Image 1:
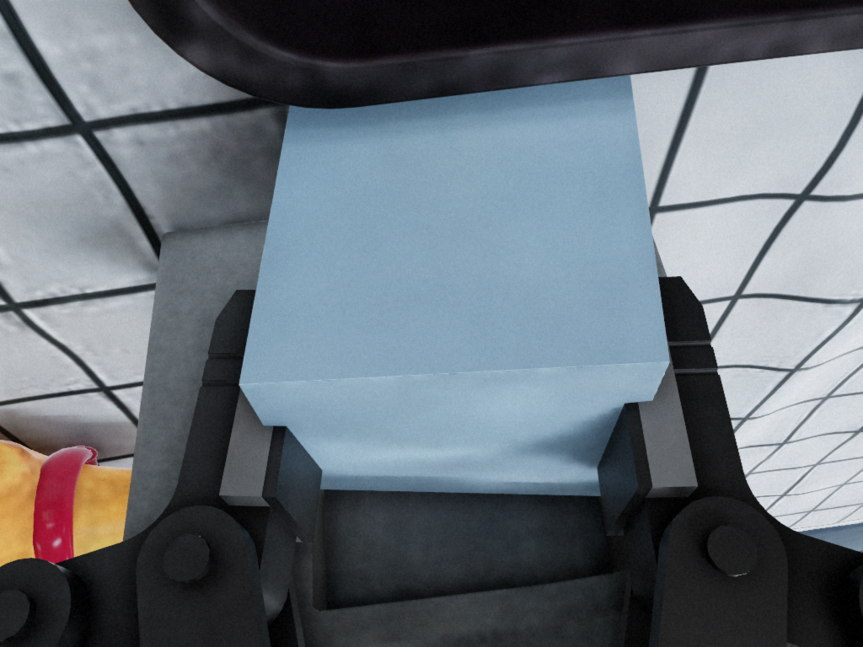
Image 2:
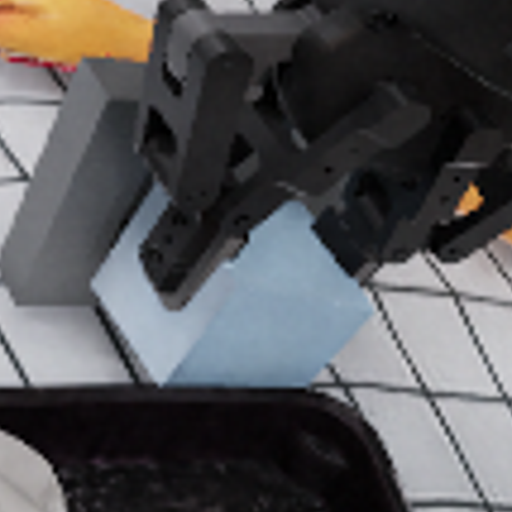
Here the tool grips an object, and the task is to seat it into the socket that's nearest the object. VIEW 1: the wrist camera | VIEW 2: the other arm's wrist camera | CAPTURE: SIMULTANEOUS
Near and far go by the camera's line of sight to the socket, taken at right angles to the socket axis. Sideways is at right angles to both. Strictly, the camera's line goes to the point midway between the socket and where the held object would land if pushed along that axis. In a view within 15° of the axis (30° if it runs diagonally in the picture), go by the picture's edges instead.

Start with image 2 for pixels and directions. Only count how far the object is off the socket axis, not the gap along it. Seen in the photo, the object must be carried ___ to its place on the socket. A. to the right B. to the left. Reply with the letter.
A
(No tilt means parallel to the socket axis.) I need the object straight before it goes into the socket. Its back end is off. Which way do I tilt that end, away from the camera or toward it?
Away from the camera.
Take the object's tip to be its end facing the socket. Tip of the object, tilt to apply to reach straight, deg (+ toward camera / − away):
2°
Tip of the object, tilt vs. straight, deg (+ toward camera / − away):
-2°
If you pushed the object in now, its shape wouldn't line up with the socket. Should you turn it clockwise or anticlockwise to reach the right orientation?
Turn it anticlockwise.
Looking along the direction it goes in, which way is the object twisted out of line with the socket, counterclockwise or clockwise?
It's twisted 8° clockwise out of line.
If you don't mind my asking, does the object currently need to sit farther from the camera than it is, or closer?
closer
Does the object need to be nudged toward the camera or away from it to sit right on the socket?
Toward it
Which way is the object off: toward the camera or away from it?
Away from the camera, 9.5 mm.
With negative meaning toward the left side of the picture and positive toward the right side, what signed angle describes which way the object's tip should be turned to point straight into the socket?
+3°
